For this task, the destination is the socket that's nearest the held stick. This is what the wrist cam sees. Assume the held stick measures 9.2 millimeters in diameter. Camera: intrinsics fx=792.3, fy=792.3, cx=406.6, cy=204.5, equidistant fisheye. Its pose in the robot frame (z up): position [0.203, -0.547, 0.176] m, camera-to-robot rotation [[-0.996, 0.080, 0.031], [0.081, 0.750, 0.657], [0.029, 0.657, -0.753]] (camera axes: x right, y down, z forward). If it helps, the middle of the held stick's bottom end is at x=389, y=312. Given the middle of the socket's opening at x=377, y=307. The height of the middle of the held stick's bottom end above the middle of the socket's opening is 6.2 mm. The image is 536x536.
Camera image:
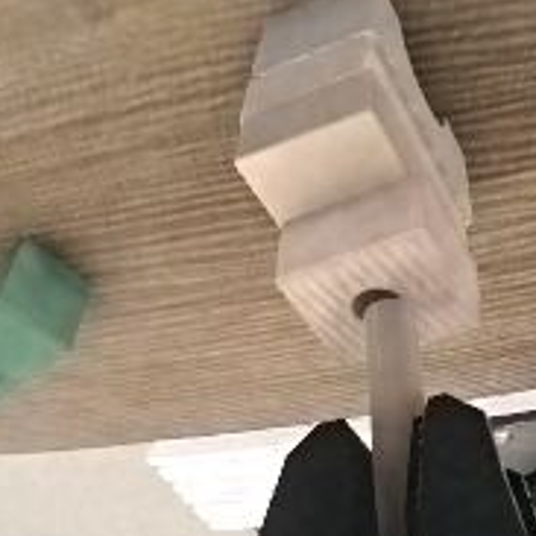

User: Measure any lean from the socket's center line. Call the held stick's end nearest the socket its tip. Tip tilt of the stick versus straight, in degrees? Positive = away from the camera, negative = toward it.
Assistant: -7°

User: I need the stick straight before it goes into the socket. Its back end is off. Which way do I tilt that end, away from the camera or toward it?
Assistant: Toward the camera.

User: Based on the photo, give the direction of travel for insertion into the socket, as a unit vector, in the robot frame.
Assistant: [0.00, 0.00, -1.00]

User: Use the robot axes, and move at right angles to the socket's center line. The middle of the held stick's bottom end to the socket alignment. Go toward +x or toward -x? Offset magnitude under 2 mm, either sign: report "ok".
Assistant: +x
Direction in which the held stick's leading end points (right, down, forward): [-0.08, -0.74, 0.67]

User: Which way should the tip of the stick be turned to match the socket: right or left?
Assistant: Right

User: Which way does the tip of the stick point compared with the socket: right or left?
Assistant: Left

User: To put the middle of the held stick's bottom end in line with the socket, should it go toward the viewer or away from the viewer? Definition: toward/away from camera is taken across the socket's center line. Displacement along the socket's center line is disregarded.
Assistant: Away

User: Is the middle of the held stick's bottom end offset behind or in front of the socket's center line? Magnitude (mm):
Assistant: 6 mm in front

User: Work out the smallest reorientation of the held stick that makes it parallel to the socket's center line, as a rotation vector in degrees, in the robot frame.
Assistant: [7, 2, 0]
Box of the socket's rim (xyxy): [352, 290, 402, 324]
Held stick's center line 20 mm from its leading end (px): x=398, y=412

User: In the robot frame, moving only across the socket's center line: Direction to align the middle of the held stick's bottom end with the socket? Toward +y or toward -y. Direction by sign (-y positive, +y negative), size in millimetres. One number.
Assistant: -5
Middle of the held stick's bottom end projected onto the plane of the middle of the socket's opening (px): x=389, y=287
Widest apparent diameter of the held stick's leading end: 52 px
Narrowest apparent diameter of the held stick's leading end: 29 px

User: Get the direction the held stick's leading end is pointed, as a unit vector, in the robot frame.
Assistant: [0.04, -0.12, -0.99]
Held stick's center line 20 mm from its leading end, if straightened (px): x=391, y=405
